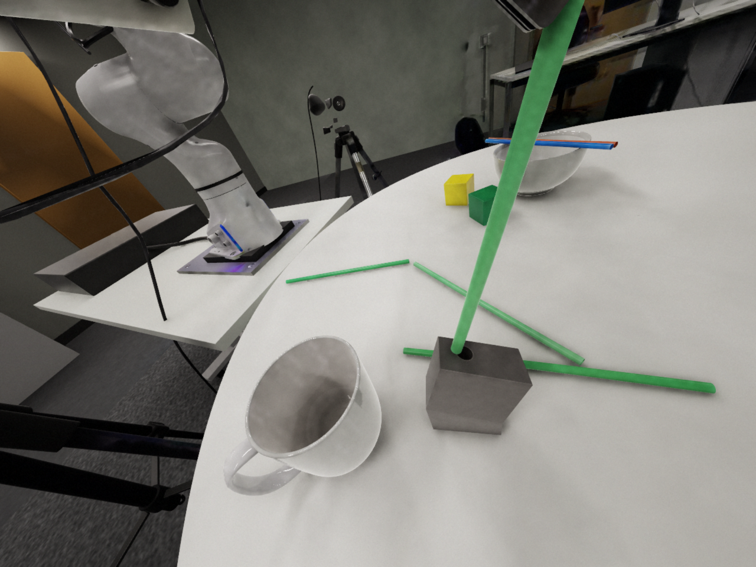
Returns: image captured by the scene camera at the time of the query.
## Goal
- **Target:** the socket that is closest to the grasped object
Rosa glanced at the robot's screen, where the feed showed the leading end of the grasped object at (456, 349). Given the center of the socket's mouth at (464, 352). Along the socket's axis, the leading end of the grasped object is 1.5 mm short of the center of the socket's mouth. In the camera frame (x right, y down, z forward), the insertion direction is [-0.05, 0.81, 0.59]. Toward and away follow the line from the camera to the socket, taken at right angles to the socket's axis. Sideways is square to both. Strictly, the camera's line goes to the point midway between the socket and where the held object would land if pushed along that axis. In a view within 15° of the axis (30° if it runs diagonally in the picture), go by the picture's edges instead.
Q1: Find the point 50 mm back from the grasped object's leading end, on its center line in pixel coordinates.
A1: (471, 301)

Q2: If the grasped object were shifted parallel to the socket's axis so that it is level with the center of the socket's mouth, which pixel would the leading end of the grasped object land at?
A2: (455, 350)

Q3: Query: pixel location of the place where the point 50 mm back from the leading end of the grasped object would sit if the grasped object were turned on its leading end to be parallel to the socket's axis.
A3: (476, 295)

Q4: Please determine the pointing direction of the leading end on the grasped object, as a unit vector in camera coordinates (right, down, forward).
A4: [0.05, 0.74, 0.67]

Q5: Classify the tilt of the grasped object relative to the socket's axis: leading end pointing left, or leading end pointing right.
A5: right

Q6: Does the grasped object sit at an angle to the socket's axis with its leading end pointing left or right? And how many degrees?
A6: right, 2 degrees

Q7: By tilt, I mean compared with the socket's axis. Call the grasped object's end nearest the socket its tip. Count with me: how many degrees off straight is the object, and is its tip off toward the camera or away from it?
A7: 8 degrees, away from the camera.

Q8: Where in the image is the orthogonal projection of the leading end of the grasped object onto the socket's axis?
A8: (464, 351)

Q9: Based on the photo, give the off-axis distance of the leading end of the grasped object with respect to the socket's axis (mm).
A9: 6 mm
